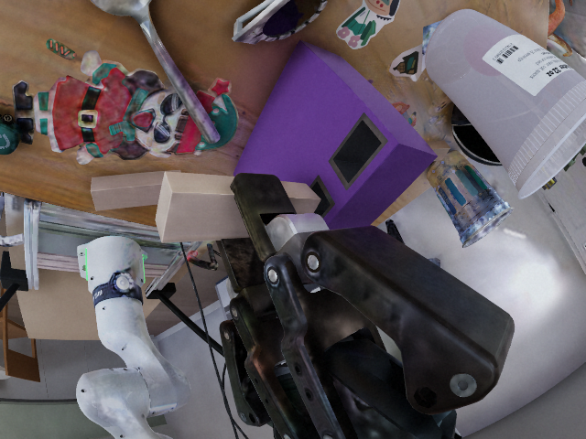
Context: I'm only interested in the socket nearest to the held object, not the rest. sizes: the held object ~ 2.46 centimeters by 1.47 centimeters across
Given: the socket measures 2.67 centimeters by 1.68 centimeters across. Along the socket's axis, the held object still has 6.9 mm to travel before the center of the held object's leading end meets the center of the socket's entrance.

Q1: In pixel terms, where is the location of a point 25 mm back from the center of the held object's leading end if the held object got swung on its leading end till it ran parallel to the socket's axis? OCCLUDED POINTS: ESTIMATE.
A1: [262, 210]
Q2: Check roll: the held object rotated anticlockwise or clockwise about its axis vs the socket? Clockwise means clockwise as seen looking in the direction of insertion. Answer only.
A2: Anticlockwise
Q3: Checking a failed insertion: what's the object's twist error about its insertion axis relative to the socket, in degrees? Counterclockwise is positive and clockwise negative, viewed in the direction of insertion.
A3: 14°
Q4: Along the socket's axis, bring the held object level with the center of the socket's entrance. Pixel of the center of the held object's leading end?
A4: [313, 209]
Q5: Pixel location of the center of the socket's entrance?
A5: [311, 208]
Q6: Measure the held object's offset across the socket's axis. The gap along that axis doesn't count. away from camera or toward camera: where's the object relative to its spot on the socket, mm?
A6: toward camera, 2 mm
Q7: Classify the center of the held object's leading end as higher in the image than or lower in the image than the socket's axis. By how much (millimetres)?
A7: 1 mm lower
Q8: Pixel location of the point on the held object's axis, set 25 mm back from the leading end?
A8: [265, 208]
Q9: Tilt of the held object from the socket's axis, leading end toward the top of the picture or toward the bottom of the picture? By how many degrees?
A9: 1° down
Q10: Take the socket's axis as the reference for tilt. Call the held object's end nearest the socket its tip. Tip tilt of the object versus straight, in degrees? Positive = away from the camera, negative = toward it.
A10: +6°
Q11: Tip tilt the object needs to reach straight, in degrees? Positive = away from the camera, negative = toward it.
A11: -6°
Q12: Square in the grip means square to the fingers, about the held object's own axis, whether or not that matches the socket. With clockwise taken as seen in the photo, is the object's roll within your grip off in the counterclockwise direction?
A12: Yes
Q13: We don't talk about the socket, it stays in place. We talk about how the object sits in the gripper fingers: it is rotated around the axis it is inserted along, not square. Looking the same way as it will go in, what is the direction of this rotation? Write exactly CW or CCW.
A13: CCW
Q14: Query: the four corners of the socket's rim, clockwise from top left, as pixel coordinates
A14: [317, 180], [330, 204], [305, 234], [294, 211]
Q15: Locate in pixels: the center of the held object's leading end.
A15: [303, 209]
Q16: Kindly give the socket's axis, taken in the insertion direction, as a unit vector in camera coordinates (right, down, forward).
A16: [0.82, -0.03, 0.58]
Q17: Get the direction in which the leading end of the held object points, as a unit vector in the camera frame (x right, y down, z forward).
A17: [0.76, -0.01, 0.66]
